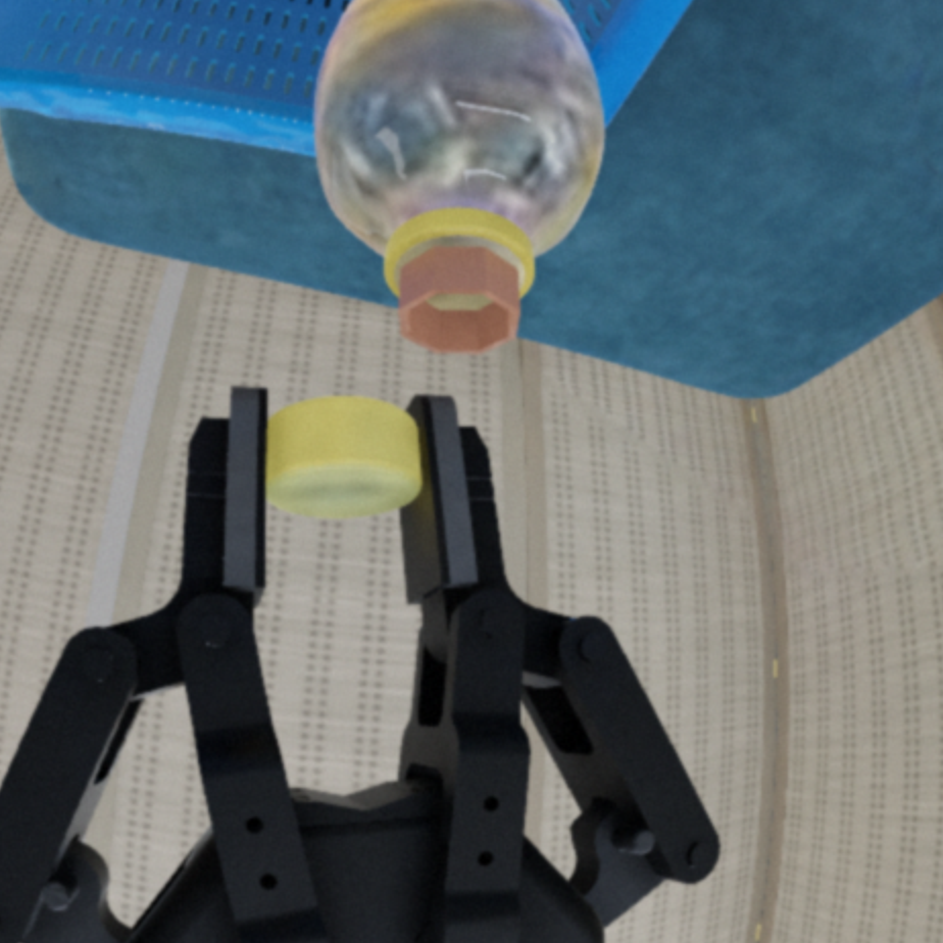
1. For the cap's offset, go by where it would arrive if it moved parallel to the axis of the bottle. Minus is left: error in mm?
-21 mm
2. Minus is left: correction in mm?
21 mm
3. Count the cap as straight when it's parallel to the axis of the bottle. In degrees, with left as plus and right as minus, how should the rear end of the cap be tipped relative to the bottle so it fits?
+7°
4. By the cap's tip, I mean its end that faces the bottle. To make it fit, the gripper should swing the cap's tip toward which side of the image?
Right
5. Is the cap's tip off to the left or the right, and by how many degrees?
The left, 7°
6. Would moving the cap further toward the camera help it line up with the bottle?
Yes
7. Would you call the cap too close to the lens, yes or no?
No
